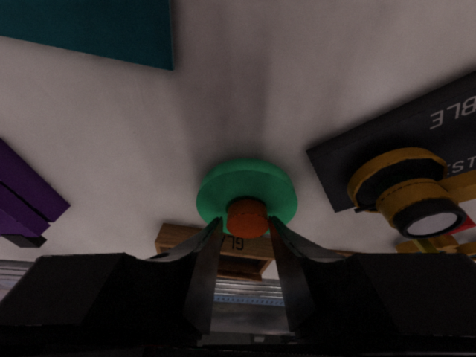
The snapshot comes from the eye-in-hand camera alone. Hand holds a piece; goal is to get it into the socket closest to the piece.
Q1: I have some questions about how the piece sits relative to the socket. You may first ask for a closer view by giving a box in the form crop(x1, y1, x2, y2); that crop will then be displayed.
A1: crop(210, 140, 310, 240)
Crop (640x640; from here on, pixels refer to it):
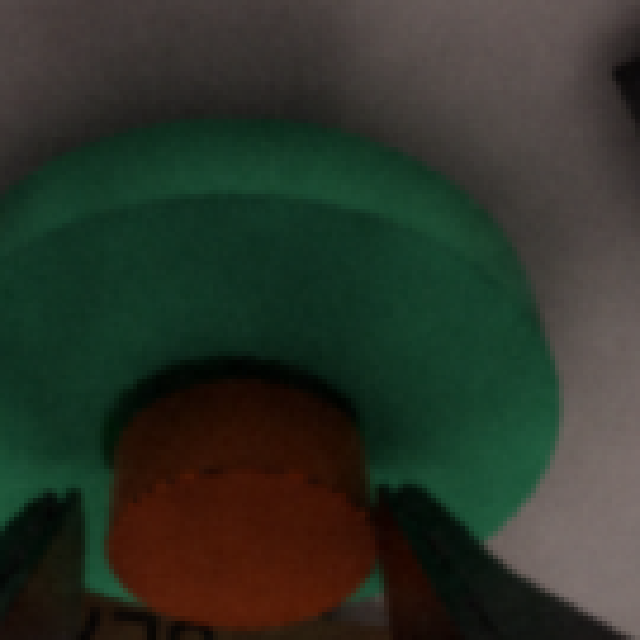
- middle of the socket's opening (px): (232, 447)
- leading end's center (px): (239, 465)
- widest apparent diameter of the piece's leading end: 252 px
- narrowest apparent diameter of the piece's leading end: 161 px

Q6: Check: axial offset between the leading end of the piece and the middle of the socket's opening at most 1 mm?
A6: yes
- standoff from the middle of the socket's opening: 0.7 mm
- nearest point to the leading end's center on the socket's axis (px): (232, 451)
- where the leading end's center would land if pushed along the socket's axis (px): (239, 461)

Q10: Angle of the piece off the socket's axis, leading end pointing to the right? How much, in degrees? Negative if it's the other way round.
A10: -1

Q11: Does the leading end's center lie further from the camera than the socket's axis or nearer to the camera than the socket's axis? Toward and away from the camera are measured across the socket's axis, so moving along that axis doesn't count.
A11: further

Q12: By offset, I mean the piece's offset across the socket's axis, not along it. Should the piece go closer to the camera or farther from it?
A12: Closer
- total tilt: 1 deg
